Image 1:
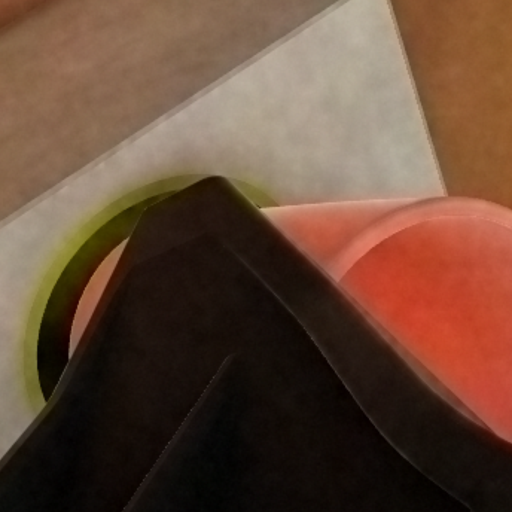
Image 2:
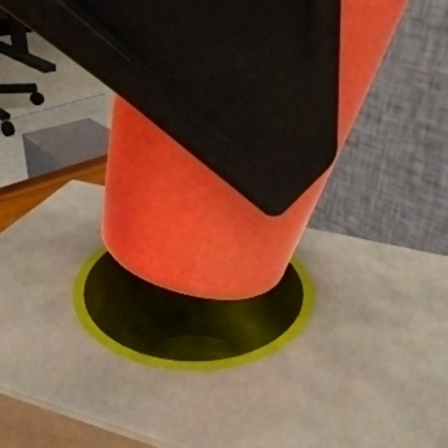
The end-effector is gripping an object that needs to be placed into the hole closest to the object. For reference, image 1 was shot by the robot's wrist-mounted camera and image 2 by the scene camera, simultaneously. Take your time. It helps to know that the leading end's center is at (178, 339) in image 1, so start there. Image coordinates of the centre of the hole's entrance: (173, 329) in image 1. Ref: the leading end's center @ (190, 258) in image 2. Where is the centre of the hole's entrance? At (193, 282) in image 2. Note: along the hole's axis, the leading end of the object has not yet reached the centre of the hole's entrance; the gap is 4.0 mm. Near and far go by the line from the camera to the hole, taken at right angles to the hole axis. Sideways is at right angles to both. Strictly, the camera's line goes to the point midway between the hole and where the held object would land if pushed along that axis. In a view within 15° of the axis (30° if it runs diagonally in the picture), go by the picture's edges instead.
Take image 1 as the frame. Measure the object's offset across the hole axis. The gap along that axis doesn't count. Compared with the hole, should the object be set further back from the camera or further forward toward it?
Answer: Further back
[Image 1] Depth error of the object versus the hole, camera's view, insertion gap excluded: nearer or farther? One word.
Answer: nearer
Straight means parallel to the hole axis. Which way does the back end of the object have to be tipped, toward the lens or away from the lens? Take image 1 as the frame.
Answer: Away from the lens
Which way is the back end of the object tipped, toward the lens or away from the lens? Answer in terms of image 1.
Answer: Toward the lens
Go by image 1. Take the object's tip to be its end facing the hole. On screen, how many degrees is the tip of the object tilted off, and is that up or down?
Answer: 12°, down
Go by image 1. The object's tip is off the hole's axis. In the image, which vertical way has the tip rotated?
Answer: Down
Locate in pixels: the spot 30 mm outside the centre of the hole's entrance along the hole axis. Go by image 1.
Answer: (301, 437)
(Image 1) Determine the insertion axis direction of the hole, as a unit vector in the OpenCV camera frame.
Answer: [-0.50, -0.34, 0.79]
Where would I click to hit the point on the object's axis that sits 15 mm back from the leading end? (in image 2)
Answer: (210, 182)
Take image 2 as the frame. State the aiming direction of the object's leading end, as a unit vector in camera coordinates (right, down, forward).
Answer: [-0.24, 0.92, 0.31]
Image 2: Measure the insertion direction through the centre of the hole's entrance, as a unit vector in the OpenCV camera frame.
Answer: [-0.03, 0.87, 0.49]
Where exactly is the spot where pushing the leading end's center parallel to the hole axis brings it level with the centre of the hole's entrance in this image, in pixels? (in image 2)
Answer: (190, 276)
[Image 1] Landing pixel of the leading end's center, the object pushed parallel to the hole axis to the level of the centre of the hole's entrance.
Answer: (163, 327)
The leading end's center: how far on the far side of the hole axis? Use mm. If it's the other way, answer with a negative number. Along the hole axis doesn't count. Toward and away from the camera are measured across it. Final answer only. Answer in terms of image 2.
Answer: +1.6
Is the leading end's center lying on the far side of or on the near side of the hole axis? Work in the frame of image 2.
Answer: Far side
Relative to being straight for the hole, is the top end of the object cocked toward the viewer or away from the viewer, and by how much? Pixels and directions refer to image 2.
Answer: Away from the viewer, 10°
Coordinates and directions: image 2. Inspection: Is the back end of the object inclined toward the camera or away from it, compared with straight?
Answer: The back end is inclined 10° away from the camera.
